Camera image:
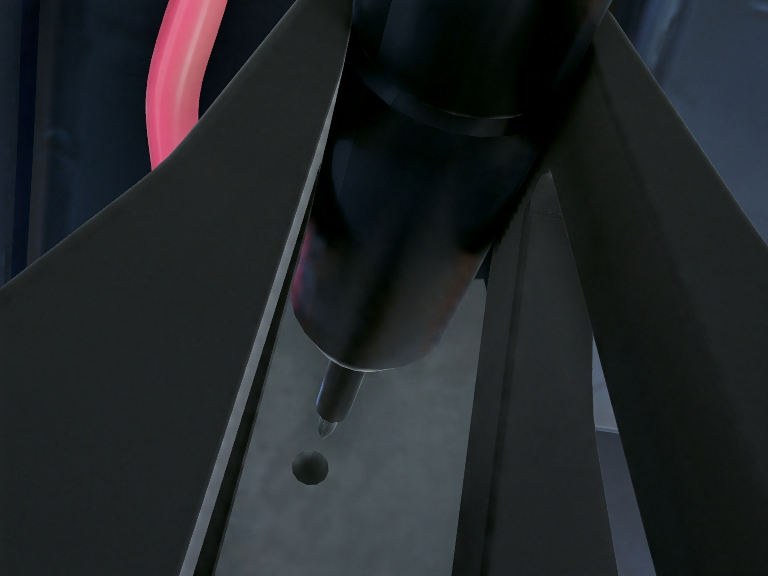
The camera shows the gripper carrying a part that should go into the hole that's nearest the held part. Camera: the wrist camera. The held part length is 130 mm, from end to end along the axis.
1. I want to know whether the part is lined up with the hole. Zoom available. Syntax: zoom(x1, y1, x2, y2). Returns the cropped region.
zoom(210, 360, 410, 560)
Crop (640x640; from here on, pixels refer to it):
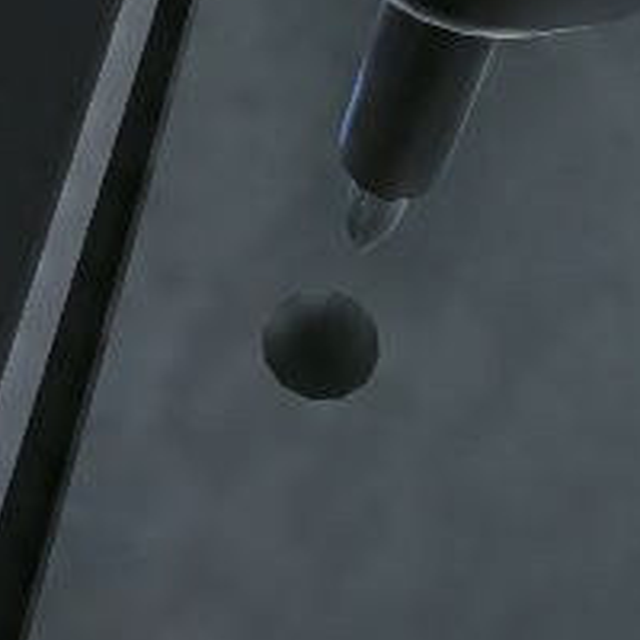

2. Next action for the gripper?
It's lined up and straight, so slide it straight in.
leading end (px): (361, 244)
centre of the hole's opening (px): (321, 343)
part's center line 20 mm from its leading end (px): (433, 41)
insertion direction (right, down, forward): [-0.22, 0.54, 0.81]
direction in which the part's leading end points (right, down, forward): [-0.21, 0.56, 0.80]
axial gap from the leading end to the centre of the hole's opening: 12.4 mm
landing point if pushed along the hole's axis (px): (322, 342)
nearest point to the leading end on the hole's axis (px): (359, 245)
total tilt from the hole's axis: 1 deg
